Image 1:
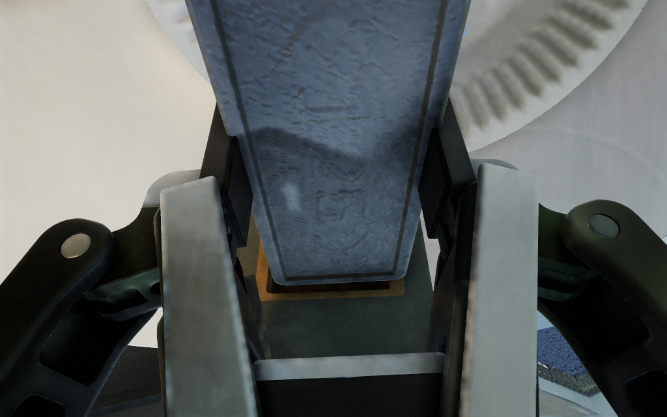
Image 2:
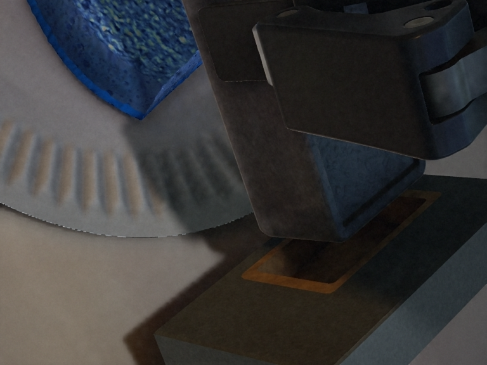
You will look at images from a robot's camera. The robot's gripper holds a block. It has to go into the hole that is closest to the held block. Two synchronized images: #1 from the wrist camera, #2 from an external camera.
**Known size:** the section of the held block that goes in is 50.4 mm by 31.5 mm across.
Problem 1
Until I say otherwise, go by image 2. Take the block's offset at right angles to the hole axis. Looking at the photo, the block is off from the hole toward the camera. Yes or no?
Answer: No

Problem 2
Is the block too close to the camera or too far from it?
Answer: Too far

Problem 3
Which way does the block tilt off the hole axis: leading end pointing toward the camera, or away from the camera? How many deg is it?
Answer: toward, 2 deg

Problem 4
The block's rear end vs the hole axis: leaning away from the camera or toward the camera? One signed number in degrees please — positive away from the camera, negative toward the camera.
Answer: +2
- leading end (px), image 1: (338, 249)
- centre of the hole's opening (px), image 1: (328, 256)
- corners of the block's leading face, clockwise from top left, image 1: (282, 221), (390, 216), (401, 281), (279, 287)
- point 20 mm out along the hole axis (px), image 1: (325, 230)
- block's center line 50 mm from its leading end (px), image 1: (335, 164)
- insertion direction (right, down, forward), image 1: [0.05, 0.59, 0.81]
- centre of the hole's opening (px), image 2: (342, 234)
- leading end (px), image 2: (347, 206)
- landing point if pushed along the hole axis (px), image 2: (354, 228)
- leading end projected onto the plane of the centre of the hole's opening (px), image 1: (338, 259)

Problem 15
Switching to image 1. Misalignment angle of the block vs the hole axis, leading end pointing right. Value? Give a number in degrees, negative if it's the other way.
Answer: -1

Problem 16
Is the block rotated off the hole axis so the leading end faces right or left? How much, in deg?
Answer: left, 1 deg
